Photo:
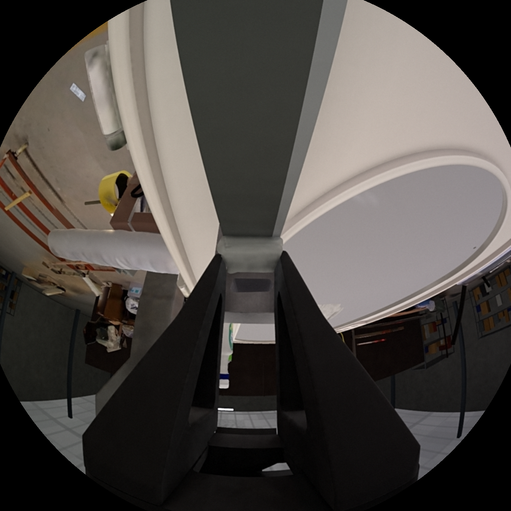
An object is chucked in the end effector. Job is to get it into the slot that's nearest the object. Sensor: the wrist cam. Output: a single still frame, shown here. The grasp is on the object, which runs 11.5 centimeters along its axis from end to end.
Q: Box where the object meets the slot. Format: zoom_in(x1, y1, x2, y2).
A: zoom_in(130, 120, 390, 380)
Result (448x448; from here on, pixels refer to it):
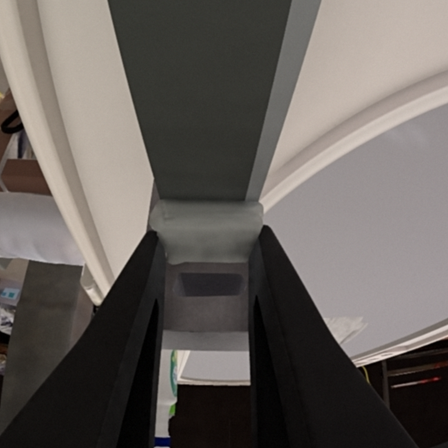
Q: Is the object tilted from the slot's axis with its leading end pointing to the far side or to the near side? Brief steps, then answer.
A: If it were straight, the object would be seen about 26° from end-on
It's seen about 16° from end-on
Its rear end leans 26 - 16 = 10° to the near side, so its leading end points to the far side
=> far side
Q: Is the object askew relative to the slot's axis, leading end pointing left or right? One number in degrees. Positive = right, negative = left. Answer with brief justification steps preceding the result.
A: Leading end at (208, 254)
50 mm back along its center line: (211, 141)
If it were straight, that would be at (204, 96)
The difference has a component of 5.2 px right
At about 7.58 px/mm, that's 5.2 / 7.58 = 0.7 mm
Its rear end leans asin(0.7 / 50) = 1° that way, so its leading end points left
=> -1
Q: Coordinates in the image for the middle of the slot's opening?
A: (209, 285)
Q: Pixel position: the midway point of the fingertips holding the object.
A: (207, 242)
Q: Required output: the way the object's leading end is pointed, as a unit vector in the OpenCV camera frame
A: [-0.03, 0.34, 0.94]
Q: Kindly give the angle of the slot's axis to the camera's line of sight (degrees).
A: 21 degrees
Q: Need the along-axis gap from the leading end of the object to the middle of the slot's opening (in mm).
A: 23.7 mm
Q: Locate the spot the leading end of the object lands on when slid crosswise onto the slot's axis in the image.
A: (208, 253)
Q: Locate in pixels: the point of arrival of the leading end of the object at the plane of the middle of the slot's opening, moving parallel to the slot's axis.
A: (209, 286)
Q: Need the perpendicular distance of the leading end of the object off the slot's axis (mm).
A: 0.3 mm
